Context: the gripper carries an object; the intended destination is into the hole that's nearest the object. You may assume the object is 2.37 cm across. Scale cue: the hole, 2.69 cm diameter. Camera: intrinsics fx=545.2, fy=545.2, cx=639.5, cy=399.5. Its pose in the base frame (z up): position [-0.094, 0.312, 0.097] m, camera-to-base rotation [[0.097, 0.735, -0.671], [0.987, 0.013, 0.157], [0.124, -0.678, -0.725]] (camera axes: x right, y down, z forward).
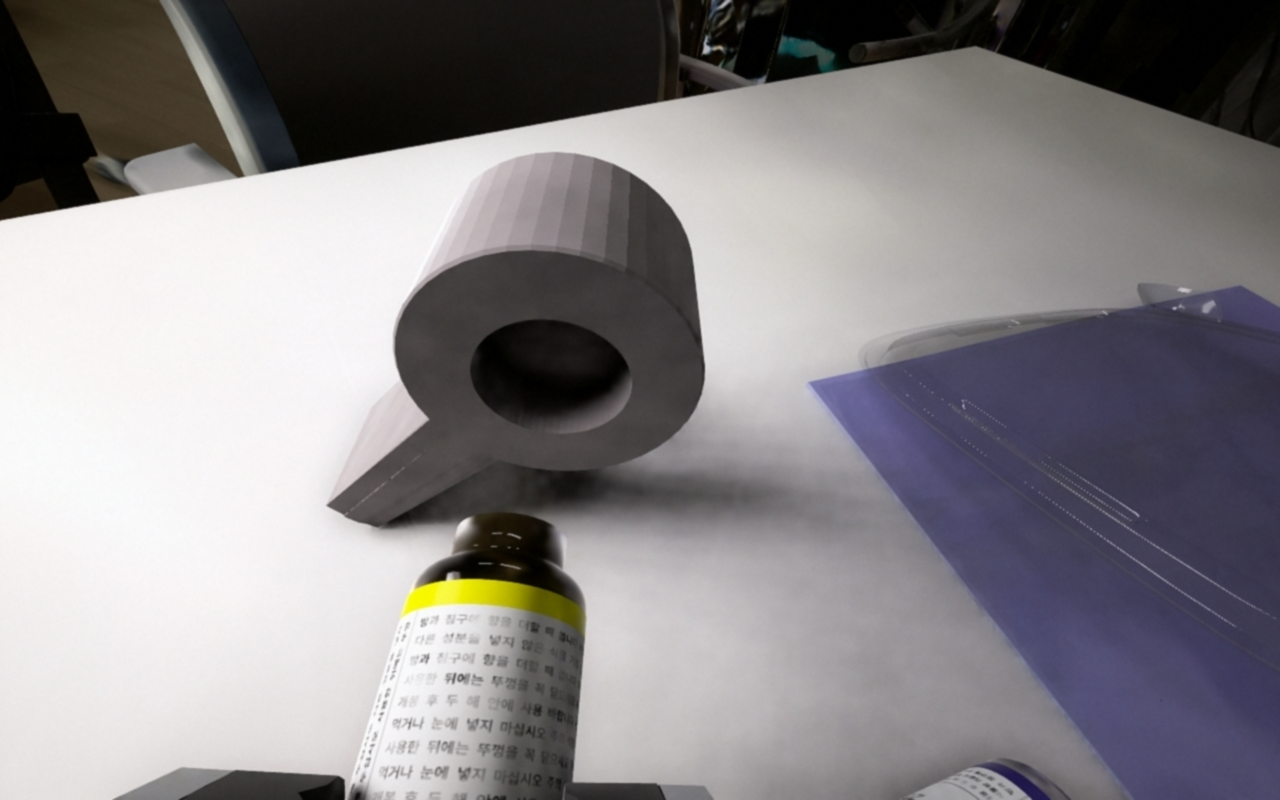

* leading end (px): (512, 538)
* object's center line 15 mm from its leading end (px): (492, 646)
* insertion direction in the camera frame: [0.00, -0.73, 0.68]
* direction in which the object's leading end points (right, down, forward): [0.03, -0.76, 0.65]
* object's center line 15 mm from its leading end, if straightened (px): (493, 644)
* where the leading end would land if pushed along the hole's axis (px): (535, 412)
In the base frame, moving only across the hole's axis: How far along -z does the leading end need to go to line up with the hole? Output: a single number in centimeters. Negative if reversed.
-0.79
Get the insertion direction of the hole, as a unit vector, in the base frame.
[-0.99, 0.10, 0.00]
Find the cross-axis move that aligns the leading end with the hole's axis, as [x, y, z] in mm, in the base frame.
[0.3, 2.8, 7.9]
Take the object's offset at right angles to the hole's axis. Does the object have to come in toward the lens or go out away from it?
in
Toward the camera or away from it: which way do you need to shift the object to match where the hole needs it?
Toward
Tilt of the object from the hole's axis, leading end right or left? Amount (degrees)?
0°
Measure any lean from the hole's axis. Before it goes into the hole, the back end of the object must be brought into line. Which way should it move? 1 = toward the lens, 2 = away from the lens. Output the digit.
1
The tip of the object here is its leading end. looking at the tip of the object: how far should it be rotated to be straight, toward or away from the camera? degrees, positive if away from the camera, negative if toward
+3°
